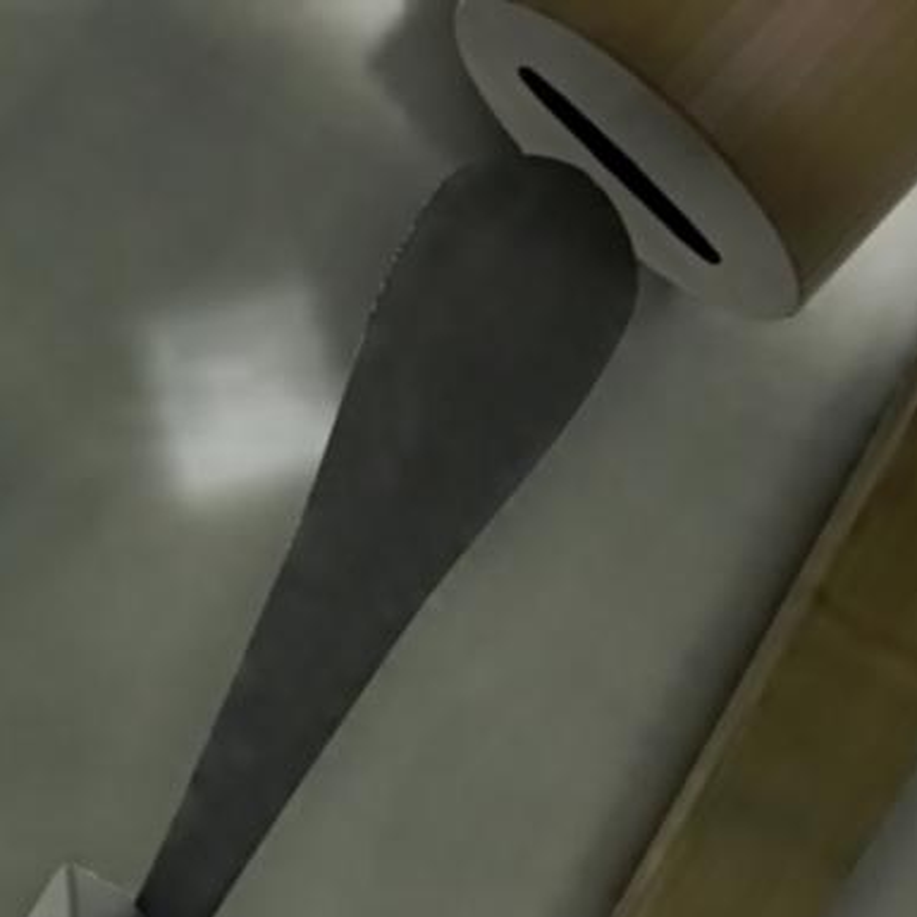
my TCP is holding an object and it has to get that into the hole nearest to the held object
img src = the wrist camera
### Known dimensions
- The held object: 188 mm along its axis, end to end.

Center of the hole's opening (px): (620, 166)
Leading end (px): (578, 172)
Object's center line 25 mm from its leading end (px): (457, 391)
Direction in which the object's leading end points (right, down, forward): [0.48, -0.85, 0.24]
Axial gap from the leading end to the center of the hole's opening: 5.1 mm
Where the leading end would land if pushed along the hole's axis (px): (615, 133)
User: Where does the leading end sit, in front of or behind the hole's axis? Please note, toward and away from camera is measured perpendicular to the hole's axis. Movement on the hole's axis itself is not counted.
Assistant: In front
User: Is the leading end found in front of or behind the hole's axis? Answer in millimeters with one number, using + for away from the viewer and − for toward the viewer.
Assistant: -6.3
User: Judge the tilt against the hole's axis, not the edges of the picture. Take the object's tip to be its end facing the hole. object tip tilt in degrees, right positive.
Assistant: -13
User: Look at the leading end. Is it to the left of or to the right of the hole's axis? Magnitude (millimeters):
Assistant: Left, 2.5 mm
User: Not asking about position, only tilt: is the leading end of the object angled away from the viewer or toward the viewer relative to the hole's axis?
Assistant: Away
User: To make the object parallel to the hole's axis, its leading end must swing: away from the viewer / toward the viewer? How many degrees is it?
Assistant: Toward, 14°
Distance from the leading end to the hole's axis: 6.8 mm
